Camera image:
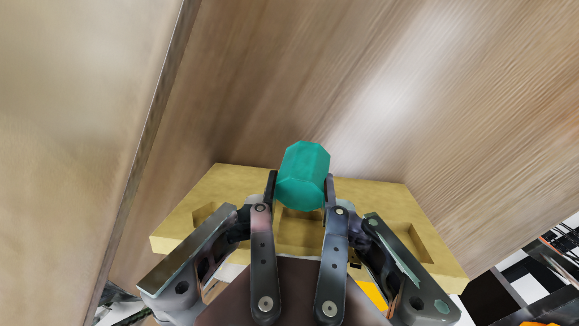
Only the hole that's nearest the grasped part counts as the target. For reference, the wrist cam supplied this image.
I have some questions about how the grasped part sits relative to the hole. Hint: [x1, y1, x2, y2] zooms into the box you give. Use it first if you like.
[200, 120, 370, 290]
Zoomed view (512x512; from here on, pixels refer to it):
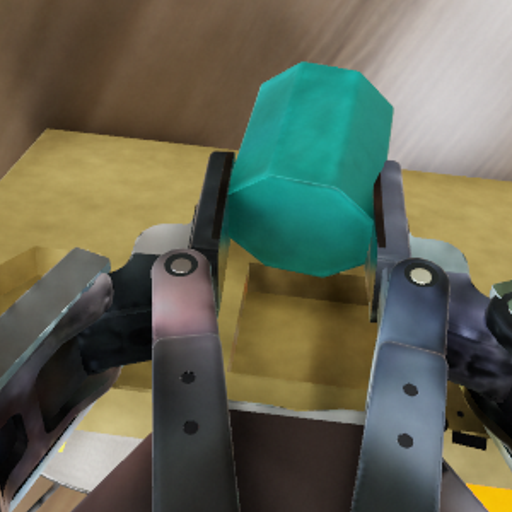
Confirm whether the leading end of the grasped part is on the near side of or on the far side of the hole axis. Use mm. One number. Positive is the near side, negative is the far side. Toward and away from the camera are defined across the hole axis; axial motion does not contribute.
-21.1
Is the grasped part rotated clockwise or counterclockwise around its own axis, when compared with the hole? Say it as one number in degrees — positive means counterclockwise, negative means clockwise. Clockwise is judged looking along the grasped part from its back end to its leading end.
-5.3
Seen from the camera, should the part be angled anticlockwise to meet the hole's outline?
Yes
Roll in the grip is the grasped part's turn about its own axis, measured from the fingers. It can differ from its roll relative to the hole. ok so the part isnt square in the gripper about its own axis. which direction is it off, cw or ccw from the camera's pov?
cw
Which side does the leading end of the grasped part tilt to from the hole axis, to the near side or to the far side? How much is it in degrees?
20.3° to the far side
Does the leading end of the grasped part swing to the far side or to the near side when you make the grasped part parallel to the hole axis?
near side
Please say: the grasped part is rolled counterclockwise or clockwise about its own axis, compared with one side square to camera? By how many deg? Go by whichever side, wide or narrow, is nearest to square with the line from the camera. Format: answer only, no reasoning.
3.9° clockwise
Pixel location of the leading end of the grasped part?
(307,211)
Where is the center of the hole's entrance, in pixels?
(312,320)
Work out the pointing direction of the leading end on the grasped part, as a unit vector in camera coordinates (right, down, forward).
[-0.04, 0.69, 0.72]
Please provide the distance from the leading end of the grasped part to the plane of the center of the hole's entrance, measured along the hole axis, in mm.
20.4
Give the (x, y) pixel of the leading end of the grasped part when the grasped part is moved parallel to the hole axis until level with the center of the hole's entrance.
(300,270)
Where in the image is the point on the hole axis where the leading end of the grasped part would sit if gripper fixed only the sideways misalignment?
(320,258)
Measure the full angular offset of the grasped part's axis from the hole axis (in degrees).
20.3
